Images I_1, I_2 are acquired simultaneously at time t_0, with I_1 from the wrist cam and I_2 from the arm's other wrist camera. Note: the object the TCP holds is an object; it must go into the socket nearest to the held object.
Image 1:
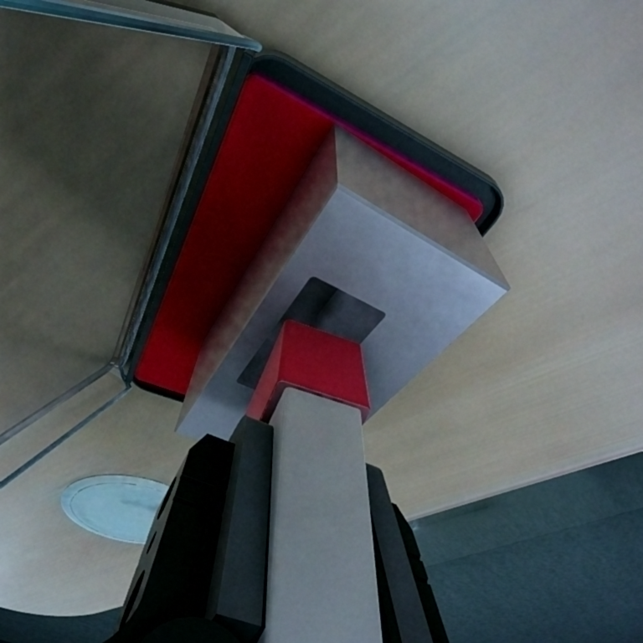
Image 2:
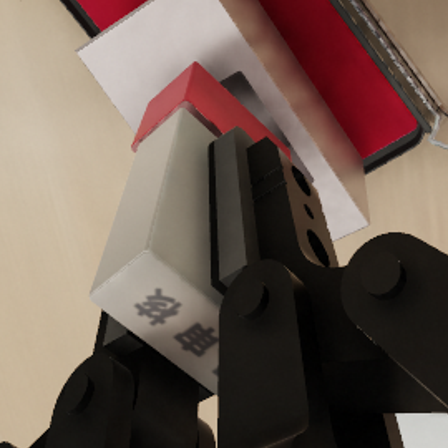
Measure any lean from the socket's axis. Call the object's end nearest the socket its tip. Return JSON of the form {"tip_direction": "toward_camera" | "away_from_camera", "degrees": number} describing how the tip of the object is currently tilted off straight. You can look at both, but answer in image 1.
{"tip_direction": "away_from_camera", "degrees": 9}

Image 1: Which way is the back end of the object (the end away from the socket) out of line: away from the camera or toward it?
Toward it

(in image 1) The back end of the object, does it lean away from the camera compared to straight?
No

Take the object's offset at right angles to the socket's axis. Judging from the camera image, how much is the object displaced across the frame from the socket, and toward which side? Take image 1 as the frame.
2 mm toward the left

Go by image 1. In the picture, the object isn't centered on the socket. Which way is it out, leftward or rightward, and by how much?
Leftward, 2 mm

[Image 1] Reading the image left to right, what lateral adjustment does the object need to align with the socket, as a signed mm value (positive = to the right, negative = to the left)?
+2 mm

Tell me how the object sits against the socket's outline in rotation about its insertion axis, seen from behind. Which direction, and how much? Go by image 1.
Counterclockwise, 9 degrees

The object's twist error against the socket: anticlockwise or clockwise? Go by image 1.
The twist error is anticlockwise.

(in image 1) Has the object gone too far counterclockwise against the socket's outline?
Yes

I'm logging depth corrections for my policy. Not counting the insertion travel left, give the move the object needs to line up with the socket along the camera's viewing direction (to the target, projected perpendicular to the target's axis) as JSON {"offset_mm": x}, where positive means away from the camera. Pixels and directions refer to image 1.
{"offset_mm": -9}

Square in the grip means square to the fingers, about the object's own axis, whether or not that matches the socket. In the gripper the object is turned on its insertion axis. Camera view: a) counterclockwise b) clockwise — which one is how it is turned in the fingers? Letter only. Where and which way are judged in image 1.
a
